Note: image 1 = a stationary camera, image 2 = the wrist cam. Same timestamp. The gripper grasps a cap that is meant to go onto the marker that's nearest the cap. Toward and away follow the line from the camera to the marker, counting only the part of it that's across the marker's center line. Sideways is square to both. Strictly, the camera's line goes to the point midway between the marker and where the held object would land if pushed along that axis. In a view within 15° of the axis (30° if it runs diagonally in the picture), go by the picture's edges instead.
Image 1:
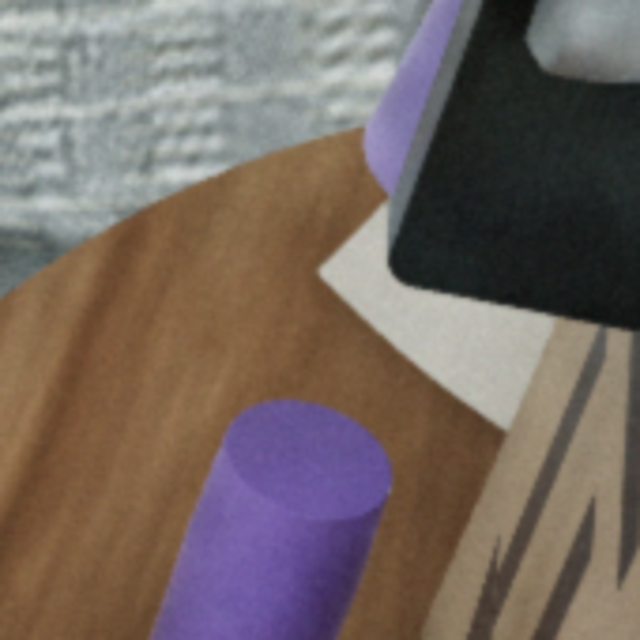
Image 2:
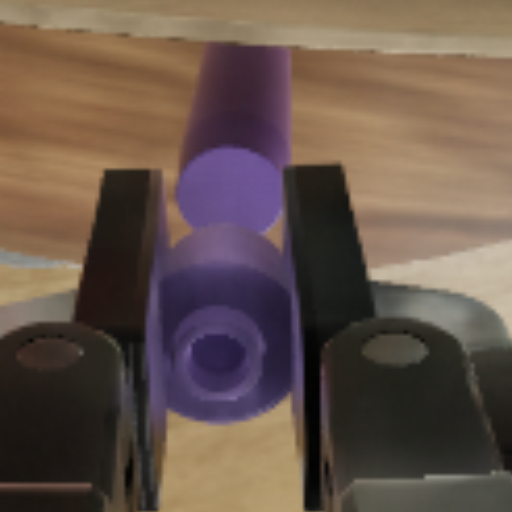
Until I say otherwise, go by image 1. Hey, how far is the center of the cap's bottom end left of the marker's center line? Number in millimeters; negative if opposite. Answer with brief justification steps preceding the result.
Leading end at (447, 180), marker at (309, 457)
Gap along the axis ≈ 31.8 mm
Pushed straight on, it lands at (335, 464)
Its miss has a component of 26.5 px right
Scale that way ≈ 11.22 px/mm
Offset = 26.5 / 11.22 = 2.4 mm
=> -2.4
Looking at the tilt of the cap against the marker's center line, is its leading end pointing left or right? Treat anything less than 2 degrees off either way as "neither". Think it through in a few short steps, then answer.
Leading end at (447, 180)
10 mm back along its center line: (513, 85)
If it were straight, that would be at (489, 76)
The difference has a component of 25.8 px right
At about 13.14 px/mm, that's 25.8 / 13.14 = 2.0 mm
Its back end leans asin(2.0 / 10) = 12° that way, so its leading end points left
=> Left
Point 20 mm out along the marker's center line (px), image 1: (375, 286)
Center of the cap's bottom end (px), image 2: (225, 286)
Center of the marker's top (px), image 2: (230, 196)
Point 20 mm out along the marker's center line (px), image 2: (227, 259)
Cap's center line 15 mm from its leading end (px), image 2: (223, 326)
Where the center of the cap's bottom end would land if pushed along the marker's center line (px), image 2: (231, 181)
